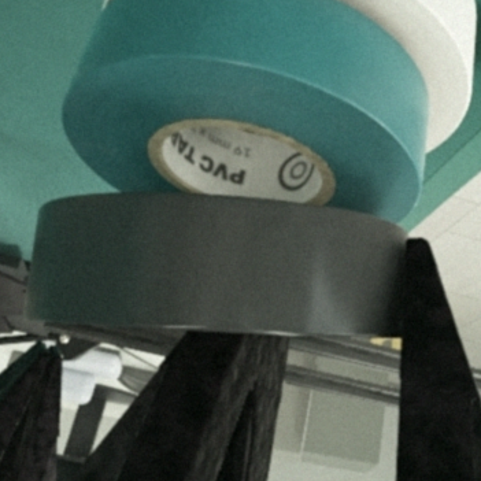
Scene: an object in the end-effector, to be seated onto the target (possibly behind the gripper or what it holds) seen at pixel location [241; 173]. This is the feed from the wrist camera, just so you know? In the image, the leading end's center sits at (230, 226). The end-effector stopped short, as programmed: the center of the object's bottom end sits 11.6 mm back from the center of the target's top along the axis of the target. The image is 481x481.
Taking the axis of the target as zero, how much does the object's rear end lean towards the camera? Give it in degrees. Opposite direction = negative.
-14
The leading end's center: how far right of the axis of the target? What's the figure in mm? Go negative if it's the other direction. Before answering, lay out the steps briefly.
Leading end at (230, 226), target at (241, 173)
Gap along the axis ≈ 11.6 mm
Pushed straight on, it lands at (243, 172)
Its miss has a component of 2.0 px right
Scale that way ≈ 5.11 px/mm
Offset = 2.0 / 5.11 = 0.4 mm
Final answer: 0.4
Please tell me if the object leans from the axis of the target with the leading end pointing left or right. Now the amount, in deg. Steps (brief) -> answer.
Leading end at (230, 226)
10 mm back along its center line: (226, 279)
If it were straight, that would be at (218, 275)
The difference has a component of 8.8 px right
At about 5.49 px/mm, that's 8.8 / 5.49 = 1.6 mm
Its rear end leans asin(1.6 / 10) = 9° that way, so its leading end points left
Final answer: 9° left
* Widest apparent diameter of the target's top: 371 px
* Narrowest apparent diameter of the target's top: 171 px
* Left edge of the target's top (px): (59, 128)
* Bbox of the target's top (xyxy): [58, 57, 420, 246]
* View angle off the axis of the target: 63°
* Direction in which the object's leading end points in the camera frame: [0.05, -0.98, 0.21]
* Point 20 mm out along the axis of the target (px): (218, 267)
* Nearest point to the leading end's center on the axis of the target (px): (228, 226)
